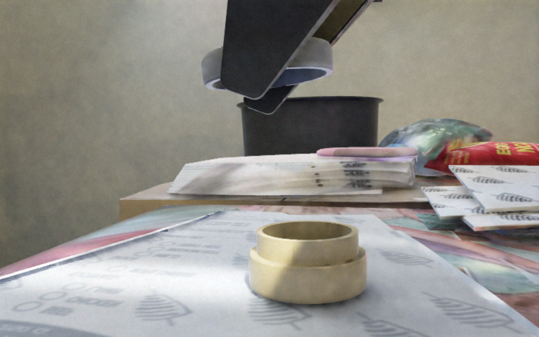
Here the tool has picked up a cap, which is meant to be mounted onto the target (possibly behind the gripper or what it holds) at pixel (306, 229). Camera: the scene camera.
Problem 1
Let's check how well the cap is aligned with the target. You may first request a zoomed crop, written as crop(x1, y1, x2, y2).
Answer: crop(130, 30, 430, 330)
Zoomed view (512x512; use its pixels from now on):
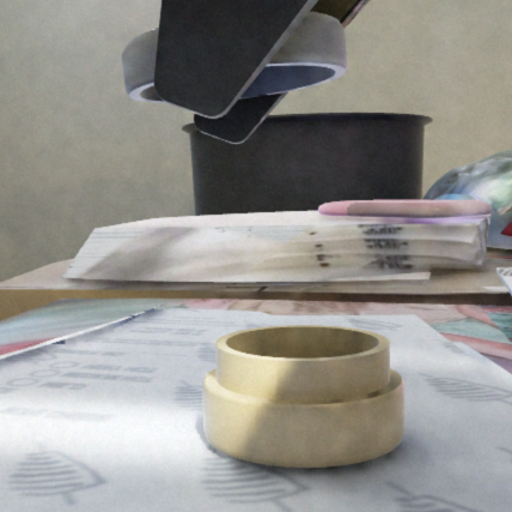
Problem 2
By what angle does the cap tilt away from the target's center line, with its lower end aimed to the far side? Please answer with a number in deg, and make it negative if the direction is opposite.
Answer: -0.4
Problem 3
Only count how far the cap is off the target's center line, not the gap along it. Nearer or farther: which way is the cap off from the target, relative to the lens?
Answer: Nearer
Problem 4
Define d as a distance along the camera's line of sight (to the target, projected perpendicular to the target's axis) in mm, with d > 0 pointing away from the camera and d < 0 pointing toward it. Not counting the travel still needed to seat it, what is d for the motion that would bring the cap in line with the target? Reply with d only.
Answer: 10.0
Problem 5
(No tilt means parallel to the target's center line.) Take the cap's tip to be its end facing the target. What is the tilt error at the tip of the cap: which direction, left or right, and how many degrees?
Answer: Right, 5.2°
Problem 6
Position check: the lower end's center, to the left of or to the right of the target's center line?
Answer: Left
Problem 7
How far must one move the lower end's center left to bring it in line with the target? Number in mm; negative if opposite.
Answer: -11.1
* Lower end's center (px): [237, 85]
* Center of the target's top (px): [301, 340]
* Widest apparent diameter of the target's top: 175 px
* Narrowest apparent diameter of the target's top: 37 px
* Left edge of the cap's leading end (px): [128, 98]
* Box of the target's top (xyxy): [215, 324, 389, 361]
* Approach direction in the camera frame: [0.02, 1.00, 0.07]
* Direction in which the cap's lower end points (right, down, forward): [0.11, 0.99, 0.05]
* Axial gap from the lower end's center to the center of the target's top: 48.0 mm
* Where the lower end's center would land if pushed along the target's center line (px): [243, 352]
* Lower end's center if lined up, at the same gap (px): [297, 90]
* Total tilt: 5.2°
